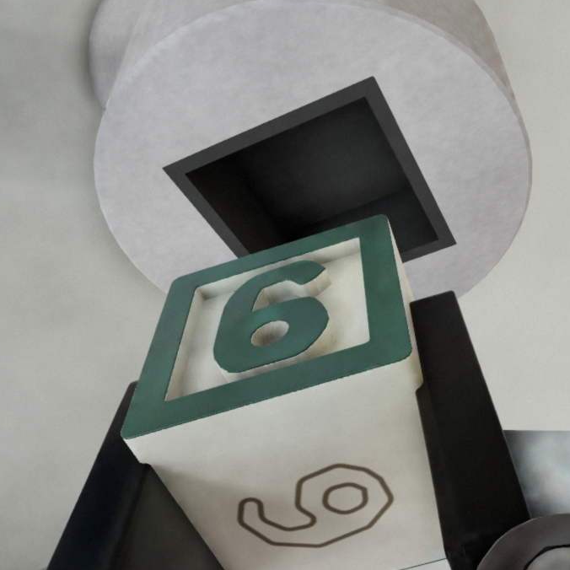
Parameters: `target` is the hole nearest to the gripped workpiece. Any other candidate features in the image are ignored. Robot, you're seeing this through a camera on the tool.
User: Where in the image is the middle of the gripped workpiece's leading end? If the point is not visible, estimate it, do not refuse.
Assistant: (315, 334)
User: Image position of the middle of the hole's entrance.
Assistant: (319, 208)
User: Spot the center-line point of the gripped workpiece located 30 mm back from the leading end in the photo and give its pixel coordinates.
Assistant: (317, 500)
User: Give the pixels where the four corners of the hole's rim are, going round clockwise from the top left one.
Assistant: (183, 173), (365, 96), (439, 239), (283, 294)
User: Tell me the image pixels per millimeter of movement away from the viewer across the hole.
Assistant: 4.3
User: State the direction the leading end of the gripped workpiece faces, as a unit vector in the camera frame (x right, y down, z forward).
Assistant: [-0.08, -0.55, 0.83]
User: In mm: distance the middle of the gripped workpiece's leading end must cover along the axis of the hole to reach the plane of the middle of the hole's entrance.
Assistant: 32.3 mm
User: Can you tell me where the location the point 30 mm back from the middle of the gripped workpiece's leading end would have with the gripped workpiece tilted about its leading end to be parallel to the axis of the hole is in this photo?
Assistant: (315, 540)
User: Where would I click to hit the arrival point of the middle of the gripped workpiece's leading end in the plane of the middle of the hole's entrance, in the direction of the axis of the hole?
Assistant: (315, 188)
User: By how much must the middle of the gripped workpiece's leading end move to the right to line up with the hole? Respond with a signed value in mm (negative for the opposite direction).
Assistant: +0.6
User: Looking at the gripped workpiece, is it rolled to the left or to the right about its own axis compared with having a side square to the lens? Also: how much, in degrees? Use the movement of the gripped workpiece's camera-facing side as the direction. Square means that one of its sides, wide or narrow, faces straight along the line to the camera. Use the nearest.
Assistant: left, 19 deg
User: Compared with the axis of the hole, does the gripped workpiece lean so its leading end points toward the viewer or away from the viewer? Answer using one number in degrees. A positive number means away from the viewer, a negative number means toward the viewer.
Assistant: +15
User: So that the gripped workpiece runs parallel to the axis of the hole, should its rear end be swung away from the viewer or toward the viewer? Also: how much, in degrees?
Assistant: away, 15 deg
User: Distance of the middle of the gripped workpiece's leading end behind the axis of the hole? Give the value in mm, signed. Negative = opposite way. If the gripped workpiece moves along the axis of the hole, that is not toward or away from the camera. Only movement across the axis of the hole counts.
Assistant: -4.5
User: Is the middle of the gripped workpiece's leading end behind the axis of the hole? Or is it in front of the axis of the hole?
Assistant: in front
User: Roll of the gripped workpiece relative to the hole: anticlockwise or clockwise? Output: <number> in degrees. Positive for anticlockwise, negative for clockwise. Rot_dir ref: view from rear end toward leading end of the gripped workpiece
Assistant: -8
